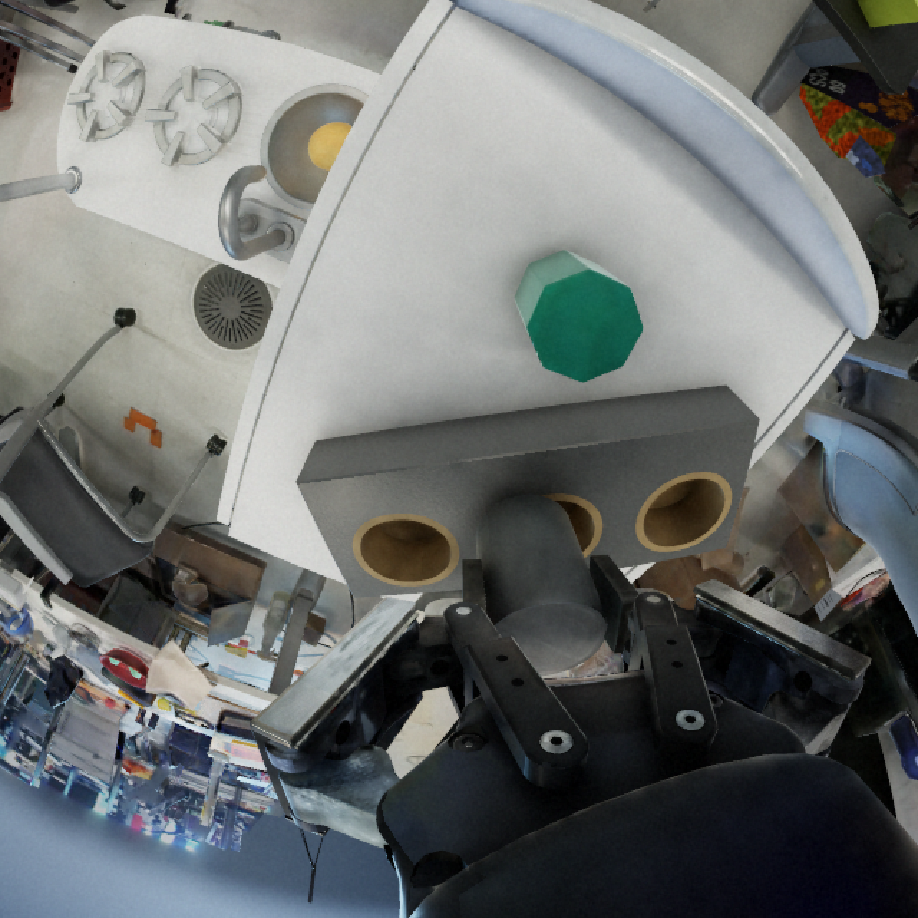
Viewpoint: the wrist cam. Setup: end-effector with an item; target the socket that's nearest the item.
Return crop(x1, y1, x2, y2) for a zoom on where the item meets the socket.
crop(370, 420, 680, 730)
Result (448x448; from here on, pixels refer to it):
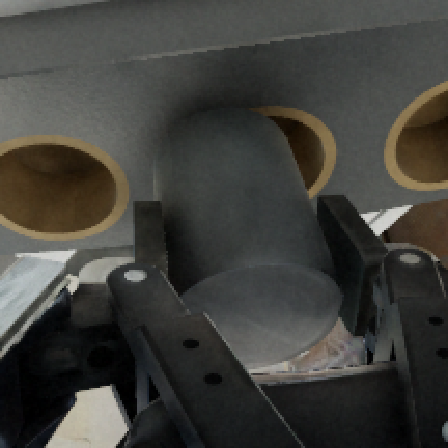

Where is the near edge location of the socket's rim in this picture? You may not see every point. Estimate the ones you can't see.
x=250, y=117

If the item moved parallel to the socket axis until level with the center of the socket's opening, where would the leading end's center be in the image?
x=220, y=153

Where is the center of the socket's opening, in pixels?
x=258, y=168

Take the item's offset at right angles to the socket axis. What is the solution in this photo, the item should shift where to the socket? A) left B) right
B

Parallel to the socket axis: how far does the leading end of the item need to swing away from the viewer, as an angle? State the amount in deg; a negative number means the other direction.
-5.9

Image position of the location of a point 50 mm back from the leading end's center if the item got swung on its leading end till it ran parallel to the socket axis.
x=240, y=299

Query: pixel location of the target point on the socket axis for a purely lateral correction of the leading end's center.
x=260, y=178

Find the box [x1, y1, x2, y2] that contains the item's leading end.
[152, 105, 289, 214]

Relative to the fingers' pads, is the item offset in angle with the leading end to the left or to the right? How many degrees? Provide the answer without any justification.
left, 0.6°

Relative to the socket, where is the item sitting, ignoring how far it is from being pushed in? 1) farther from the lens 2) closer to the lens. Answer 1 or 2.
2

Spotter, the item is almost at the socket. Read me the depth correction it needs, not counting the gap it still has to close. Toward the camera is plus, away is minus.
-9.6 mm

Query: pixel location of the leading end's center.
x=222, y=163

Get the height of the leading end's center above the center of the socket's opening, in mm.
4.6 mm

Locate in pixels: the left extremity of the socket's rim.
x=190, y=180

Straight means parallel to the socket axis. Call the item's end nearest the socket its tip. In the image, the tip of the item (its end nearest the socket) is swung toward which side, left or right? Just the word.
left

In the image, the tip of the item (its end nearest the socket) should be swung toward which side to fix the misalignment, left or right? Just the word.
right

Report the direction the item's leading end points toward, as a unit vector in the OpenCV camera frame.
[-0.01, -0.48, 0.88]

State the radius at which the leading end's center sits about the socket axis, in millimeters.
14.6 mm
